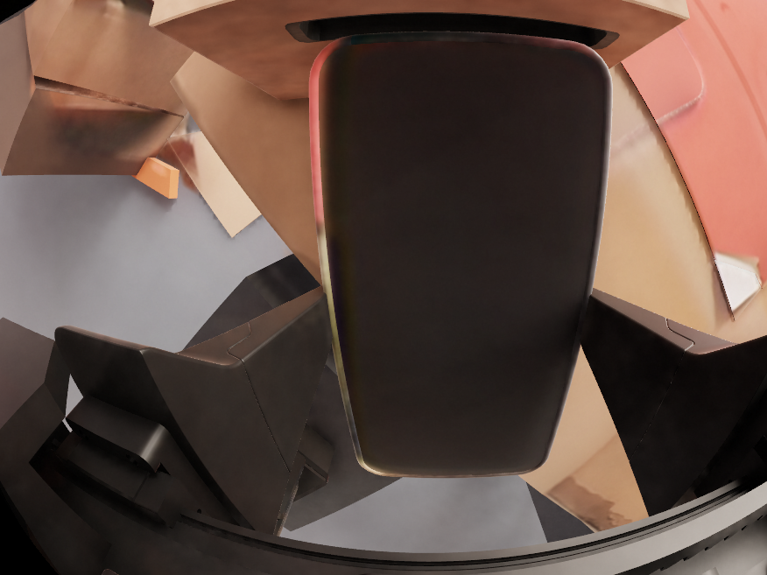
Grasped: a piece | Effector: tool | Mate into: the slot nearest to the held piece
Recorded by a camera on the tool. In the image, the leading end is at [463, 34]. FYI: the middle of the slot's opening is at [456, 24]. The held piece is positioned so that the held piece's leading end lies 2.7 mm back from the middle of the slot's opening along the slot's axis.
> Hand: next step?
Swing the piece's back end 10.5° nearer to the camera, pivoting on its leading end. Move the piece 1.8 mm to the left. Then guide it straight in.
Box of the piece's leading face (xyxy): [330, 34, 593, 49]
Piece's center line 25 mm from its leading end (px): [462, 127]
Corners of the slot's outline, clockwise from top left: [295, 23], [610, 32], [591, 48], [310, 41]
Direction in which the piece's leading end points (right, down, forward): [0.01, -0.95, -0.31]
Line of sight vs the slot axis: 62.6°
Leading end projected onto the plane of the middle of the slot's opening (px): [463, 25]
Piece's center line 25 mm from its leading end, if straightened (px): [464, 125]
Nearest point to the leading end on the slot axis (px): [456, 33]
